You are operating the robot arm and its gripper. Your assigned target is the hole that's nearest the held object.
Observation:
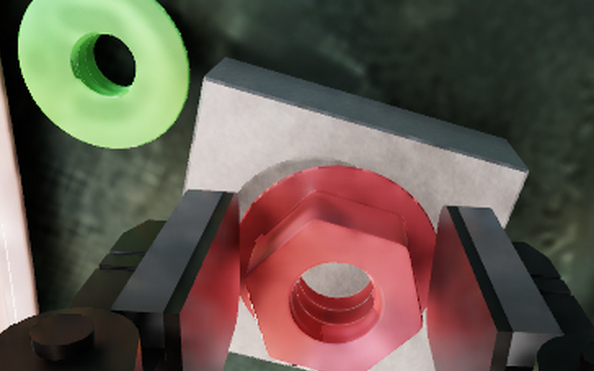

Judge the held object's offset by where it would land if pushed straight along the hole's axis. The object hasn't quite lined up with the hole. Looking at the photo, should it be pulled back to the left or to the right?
It should be pulled back to the left.
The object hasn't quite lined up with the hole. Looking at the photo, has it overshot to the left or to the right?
It has overshot to the right.
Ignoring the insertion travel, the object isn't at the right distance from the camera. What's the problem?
It's too close to the camera.
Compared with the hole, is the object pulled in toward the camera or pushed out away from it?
Pulled in
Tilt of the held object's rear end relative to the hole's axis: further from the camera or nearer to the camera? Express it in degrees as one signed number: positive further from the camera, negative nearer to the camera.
-0.8
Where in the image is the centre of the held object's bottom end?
(336, 264)
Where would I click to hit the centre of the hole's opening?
(316, 249)
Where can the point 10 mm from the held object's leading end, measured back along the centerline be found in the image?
(335, 293)
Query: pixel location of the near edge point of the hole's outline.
(323, 157)
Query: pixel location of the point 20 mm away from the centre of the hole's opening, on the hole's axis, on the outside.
(310, 296)
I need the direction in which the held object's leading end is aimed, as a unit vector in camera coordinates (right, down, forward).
[-0.01, -0.43, 0.90]
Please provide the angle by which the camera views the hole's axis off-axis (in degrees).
25.1°
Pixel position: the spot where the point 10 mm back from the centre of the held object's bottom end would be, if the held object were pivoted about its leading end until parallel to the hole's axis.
(334, 294)
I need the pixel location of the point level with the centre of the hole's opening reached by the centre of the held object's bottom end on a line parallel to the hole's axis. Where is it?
(339, 202)
